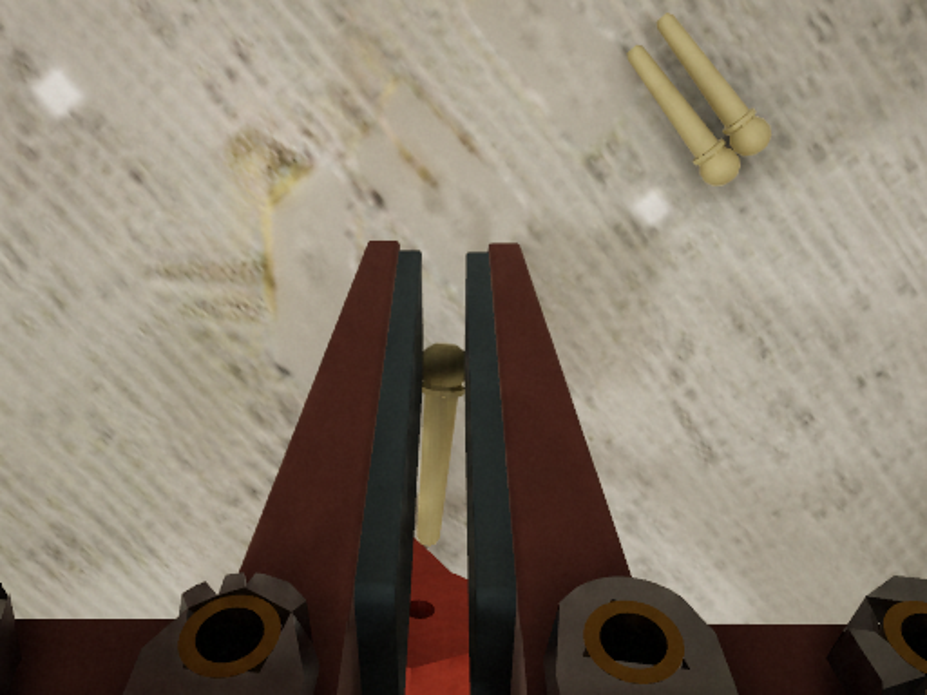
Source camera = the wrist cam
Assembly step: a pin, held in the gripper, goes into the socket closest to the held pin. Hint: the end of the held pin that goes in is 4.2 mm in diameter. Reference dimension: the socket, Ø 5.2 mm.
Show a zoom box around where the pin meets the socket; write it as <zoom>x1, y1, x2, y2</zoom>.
<zoom>210, 285, 620, 695</zoom>
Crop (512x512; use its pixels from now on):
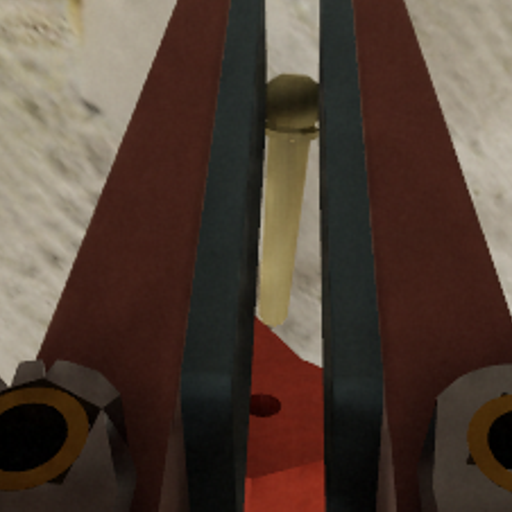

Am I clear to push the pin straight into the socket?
No. Swing the pin's back end 7 degrees to the near side, pivoting on its leading end. Move the pin 0.0060 m to the far side. Then guide it straight in.

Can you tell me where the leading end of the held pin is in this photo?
(272, 322)

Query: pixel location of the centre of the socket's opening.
(261, 405)

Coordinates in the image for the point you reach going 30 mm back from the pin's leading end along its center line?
(295, 75)

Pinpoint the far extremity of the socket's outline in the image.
(262, 393)

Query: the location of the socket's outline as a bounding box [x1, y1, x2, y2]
[241, 393, 281, 417]

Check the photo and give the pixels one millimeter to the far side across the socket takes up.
4.5

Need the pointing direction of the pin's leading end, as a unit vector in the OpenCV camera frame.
[-0.09, 0.98, 0.16]

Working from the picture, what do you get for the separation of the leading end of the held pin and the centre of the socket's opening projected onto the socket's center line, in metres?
0.0155 m

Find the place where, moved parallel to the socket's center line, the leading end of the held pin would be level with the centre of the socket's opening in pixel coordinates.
(262, 433)

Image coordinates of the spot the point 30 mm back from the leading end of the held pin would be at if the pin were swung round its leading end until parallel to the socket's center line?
(293, 81)
